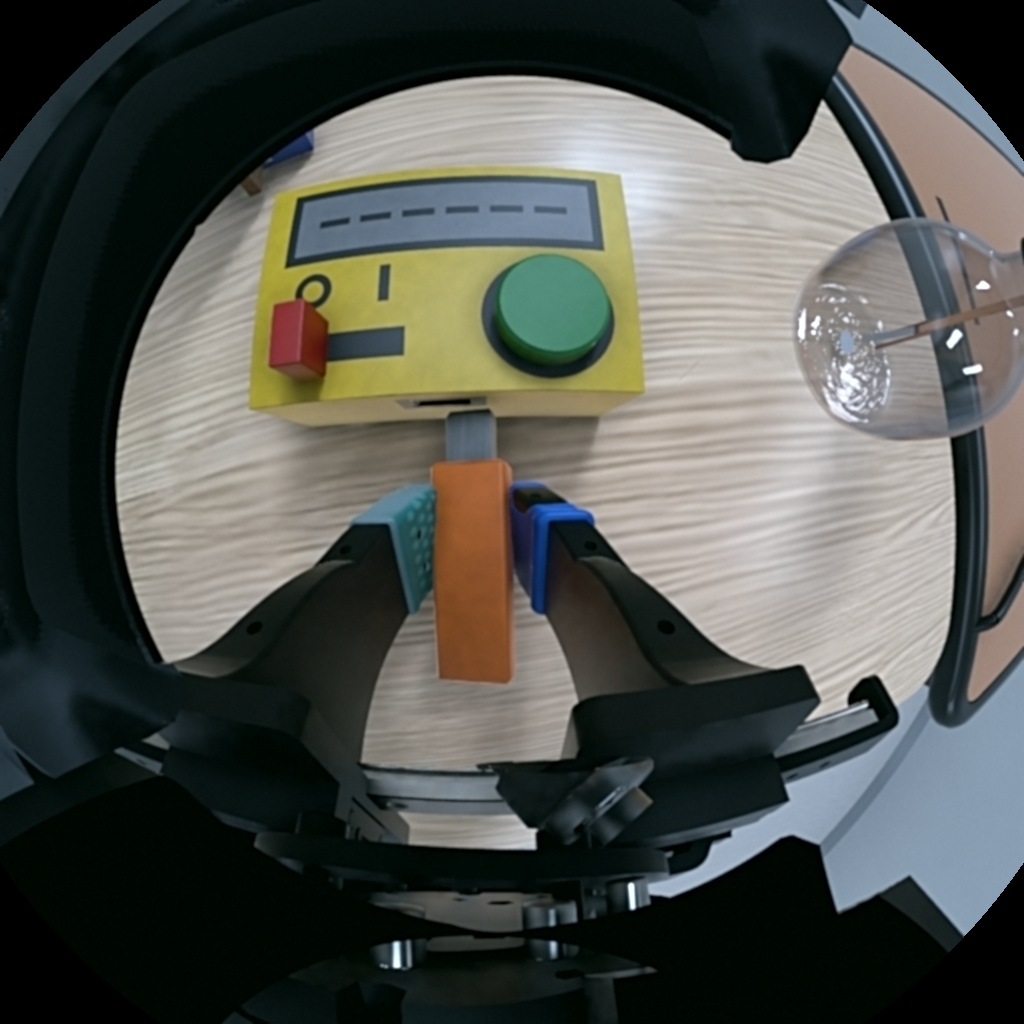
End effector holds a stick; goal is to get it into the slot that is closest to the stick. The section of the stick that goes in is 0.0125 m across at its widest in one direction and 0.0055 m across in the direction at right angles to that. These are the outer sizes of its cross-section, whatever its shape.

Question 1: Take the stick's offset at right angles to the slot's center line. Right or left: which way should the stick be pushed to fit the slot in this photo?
It should be pushed to the left.

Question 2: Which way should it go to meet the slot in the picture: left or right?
Left

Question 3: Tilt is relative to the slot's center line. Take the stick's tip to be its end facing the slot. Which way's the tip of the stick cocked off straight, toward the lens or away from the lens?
Away
